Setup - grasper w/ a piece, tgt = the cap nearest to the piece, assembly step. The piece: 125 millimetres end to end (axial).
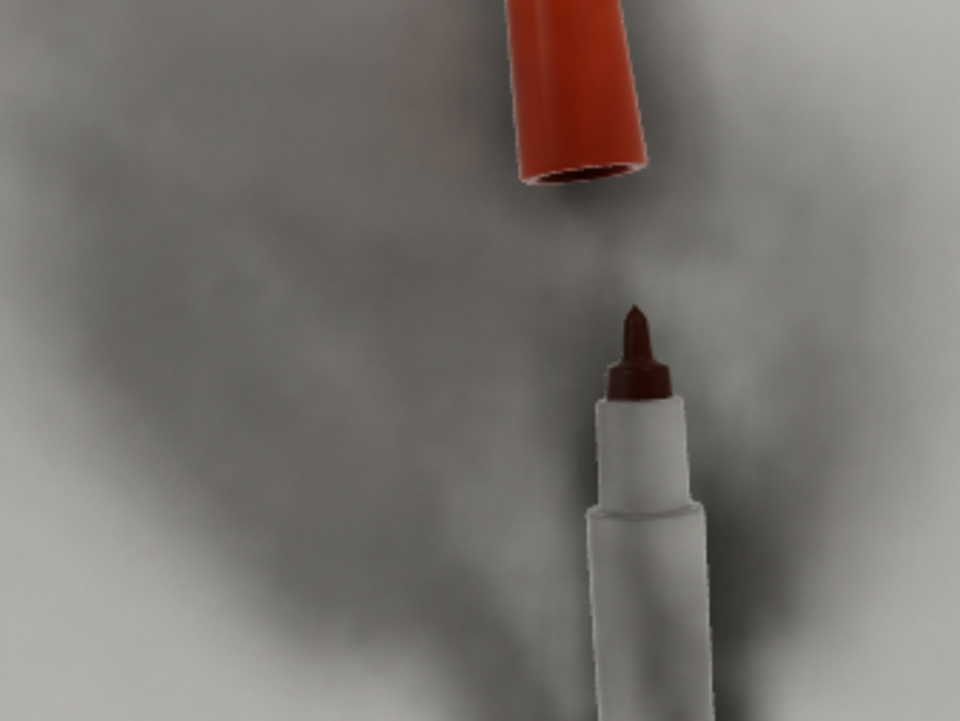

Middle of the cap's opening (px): (584, 174)
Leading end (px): (634, 303)
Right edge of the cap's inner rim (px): (631, 168)
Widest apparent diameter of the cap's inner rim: 94 px
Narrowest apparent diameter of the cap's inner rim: 11 px
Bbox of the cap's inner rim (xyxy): [538, 166, 631, 182]
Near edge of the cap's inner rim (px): (582, 169)
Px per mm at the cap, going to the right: 7.9
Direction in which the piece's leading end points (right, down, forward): [-0.05, -1.00, 0.06]
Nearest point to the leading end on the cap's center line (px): (602, 307)
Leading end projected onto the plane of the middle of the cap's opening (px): (616, 169)
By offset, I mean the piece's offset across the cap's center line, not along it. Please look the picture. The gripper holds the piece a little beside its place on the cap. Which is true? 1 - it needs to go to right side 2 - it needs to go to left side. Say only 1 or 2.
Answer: 2
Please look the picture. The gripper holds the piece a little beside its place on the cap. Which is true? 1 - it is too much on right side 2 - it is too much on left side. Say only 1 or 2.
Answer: 1
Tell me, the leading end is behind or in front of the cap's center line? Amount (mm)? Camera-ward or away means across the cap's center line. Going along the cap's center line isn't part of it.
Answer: Hard to tell from this view: somewhere between 3 mm in front and 10 mm behind. I'd look again from closer, or from another side.
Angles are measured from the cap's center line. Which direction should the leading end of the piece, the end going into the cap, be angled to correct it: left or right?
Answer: left
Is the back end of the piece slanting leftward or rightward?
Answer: It slants leftward.
